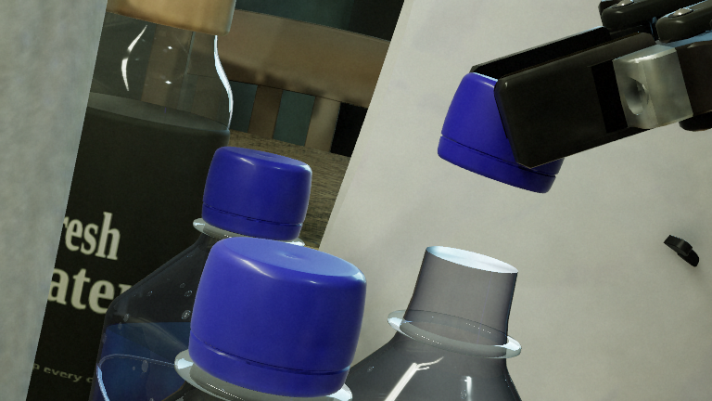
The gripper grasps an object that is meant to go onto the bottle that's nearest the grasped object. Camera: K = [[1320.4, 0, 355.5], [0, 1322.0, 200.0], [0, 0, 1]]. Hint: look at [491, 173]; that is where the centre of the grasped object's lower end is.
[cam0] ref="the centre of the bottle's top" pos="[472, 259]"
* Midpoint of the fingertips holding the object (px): [489, 118]
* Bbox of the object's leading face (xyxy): [435, 153, 548, 194]
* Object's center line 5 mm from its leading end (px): [498, 154]
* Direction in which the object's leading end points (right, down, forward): [-0.32, 0.94, 0.14]
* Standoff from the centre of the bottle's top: 20 mm
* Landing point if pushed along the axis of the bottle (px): [472, 253]
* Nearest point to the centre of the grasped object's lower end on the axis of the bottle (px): [492, 177]
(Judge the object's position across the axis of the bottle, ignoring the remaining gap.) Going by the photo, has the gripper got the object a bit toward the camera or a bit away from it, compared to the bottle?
A bit away from the camera, 8 mm.
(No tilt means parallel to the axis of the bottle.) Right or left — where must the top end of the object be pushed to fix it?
It must be pushed to the left.
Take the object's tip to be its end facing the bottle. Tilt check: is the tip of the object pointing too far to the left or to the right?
left
